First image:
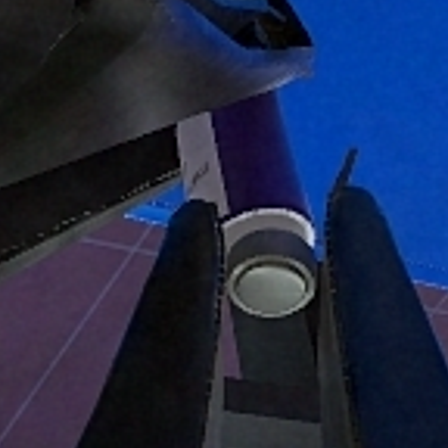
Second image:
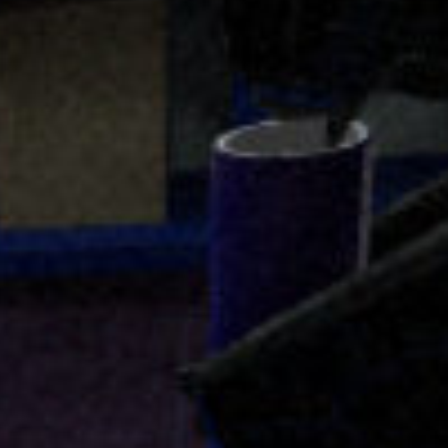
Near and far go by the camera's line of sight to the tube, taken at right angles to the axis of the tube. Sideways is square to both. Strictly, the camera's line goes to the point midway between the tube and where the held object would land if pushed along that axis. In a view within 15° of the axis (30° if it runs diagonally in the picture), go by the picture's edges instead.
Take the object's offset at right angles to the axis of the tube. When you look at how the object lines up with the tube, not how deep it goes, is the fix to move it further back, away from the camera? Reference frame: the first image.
Yes

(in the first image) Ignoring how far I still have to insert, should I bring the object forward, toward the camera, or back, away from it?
I should bring it back.

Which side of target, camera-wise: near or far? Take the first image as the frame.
Near.

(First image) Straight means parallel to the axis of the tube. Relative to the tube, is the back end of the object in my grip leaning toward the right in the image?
No

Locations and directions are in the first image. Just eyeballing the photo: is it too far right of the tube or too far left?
It's too far right.

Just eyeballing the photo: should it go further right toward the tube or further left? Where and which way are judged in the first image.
It should go further left.

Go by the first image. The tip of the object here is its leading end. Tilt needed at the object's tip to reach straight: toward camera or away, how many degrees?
Toward, 5.5°

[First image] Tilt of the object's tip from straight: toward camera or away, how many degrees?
Away, 5.5°

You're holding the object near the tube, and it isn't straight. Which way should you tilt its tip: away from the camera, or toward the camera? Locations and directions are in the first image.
toward
